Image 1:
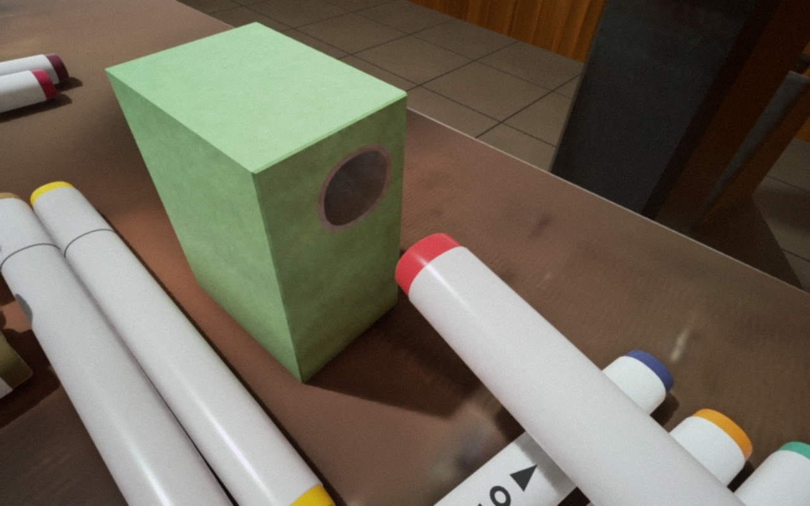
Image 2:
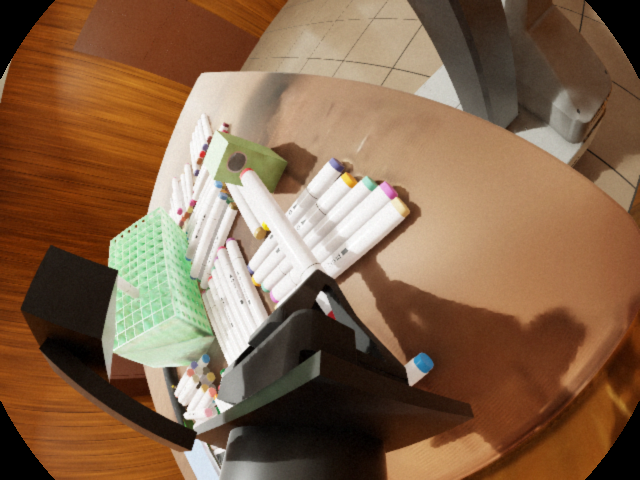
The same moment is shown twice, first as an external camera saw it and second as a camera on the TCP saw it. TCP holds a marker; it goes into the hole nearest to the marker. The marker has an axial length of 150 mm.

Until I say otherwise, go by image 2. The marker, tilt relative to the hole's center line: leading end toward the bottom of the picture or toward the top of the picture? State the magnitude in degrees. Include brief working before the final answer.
Leading end at (246, 174)
50 mm back along its center line: (268, 208)
If it were straight, that would be at (268, 199)
The difference has a component of 9.7 px toward the bottom of the picture
At about 1.04 px/mm, that's 9.7 / 1.04 = 9.3 mm
Its tail end leans asin(9.3 / 50) = 11° that way, so its leading end points toward the top of the picture
Final answer: 11° up
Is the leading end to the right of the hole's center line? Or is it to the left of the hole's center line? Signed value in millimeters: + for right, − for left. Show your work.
Leading end at (246, 174), hole at (236, 162)
Gap along the axis ≈ 21.2 mm
Pushed straight in, it lands at (239, 165)
Its miss has a component of 1.6 px right
Scale that way ≈ 0.99 px/mm
Offset = 1.6 / 0.99 = 1.6 mm
Final answer: 1.6
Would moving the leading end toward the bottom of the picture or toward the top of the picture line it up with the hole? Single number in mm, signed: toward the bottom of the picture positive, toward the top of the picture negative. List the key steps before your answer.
Leading end at (246, 174), hole at (236, 162)
Gap along the axis ≈ 21.2 mm
Pushed straight in, it lands at (239, 165)
Its miss has a component of 4.2 px toward the bottom of the picture
Scale that way ≈ 0.91 px/mm
Offset = 4.2 / 0.91 = 4.6 mm
Final answer: -4.6
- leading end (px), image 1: (420, 256)
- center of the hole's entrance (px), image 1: (356, 188)
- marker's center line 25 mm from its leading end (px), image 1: (508, 345)
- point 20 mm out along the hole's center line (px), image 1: (426, 232)
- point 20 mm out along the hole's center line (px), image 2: (243, 169)
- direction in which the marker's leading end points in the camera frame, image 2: [-0.54, -0.71, 0.45]
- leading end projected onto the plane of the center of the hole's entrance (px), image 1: (348, 208)
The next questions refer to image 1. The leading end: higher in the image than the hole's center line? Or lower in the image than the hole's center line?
lower
